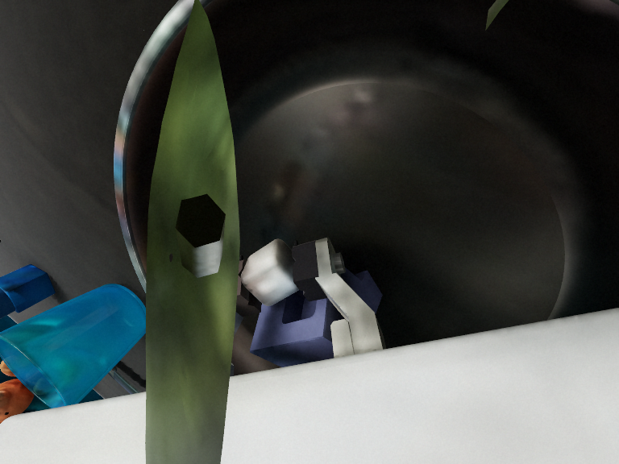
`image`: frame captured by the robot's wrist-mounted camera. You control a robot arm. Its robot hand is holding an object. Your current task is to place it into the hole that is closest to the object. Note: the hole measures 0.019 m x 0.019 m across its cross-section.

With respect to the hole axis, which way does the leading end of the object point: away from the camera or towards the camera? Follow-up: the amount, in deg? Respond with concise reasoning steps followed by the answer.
Leading end at [287, 286]
10 mm back along its center line: [272, 270]
If it were straight, that would be at [270, 275]
The difference has a component of 1.5 px away from the camera
At about 1.24 px/mm, that's 1.5 / 1.24 = 1.2 mm
Its rear end leans asin(1.2 / 10) = 7° that way, so its leading end points towards the camera
=> Towards, 7 degrees
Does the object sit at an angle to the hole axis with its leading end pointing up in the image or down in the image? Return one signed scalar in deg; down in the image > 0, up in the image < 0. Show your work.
Leading end at [287, 286]
10 mm back along its center line: [272, 270]
If it were straight, that would be at [270, 275]
The difference has a component of 4.8 px up in the image
At about 2.56 px/mm, that's 4.8 / 2.56 = 1.9 mm
Its rear end leans asin(1.9 / 10) = 11° that way, so its leading end points down in the image
=> 11
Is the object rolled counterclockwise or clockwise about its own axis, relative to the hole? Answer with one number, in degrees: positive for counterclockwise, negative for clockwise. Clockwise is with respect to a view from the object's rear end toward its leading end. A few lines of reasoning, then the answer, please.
Across its leading end, its midline runs from [271, 296] to [304, 277]
Matched to the hole, that would run from [273, 291] to [303, 281]
So it's rolled about 17° counterclockwise
=> 17
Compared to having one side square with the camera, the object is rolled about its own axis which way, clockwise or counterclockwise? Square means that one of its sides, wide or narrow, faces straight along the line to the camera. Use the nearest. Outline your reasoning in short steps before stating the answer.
Across its leading end, its midline runs from [271, 296] to [304, 277]
Square to the camera, that would run from [272, 302] to [303, 271]
So it's rolled about 31° clockwise
=> Clockwise
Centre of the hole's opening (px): [300, 299]
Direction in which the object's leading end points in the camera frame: [0.60, 0.71, 0.36]
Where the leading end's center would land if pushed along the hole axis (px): [302, 296]
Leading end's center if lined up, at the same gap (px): [285, 290]
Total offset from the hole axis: 1.6 mm
